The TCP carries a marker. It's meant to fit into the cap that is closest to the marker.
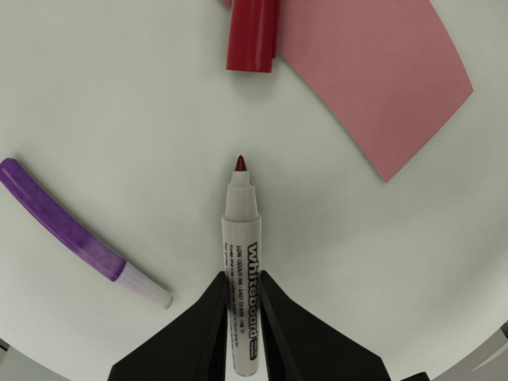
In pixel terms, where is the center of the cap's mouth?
(248, 71)

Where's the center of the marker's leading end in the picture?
(240, 154)

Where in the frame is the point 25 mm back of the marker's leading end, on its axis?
(241, 215)

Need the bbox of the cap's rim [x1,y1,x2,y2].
[228, 70, 269, 73]

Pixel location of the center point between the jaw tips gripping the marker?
(242, 280)

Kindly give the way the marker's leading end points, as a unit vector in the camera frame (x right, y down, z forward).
[0.00, -0.97, -0.22]

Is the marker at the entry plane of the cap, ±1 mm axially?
no

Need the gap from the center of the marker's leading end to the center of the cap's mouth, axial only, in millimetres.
32.2 mm

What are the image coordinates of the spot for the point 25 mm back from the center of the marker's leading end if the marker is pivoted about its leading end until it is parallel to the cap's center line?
(237, 208)

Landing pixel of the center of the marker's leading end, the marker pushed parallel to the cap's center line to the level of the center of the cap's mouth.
(247, 71)

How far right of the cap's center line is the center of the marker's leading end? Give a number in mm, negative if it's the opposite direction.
-0.5

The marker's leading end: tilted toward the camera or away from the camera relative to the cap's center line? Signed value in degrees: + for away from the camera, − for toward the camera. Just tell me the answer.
14.9

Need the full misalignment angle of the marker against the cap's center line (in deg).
15.5 degrees
